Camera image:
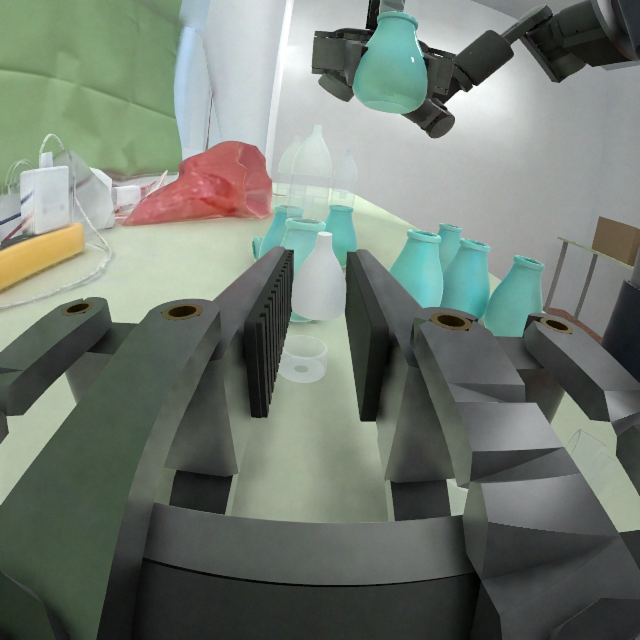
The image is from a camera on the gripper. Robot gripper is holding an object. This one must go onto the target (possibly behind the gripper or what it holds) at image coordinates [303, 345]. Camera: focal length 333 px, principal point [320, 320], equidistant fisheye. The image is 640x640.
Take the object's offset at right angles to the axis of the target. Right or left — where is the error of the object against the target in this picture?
Right
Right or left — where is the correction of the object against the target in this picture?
Left
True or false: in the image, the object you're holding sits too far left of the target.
False
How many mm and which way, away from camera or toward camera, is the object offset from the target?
8 mm toward the camera.
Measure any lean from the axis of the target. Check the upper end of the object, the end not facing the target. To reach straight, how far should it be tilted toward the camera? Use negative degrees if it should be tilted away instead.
-7°
